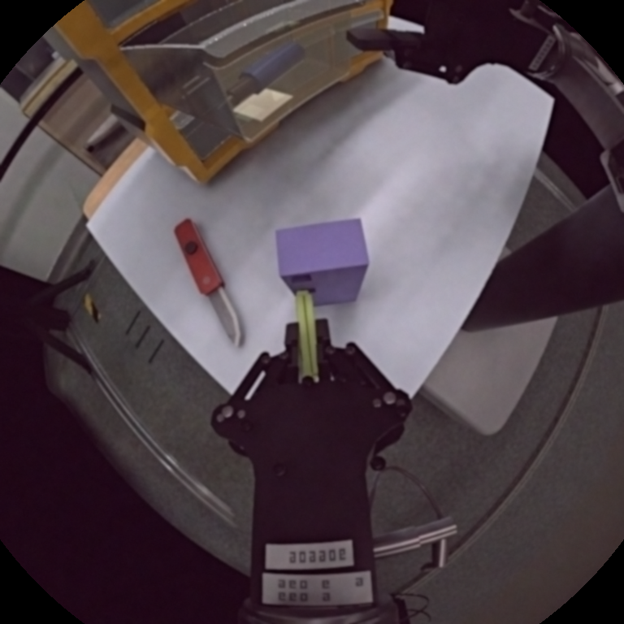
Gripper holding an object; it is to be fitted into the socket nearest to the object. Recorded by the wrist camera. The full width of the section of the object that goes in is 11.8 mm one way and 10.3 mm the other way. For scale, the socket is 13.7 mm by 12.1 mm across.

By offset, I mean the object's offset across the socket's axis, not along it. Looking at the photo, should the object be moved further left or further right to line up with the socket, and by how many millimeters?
Further right, 3.3 mm
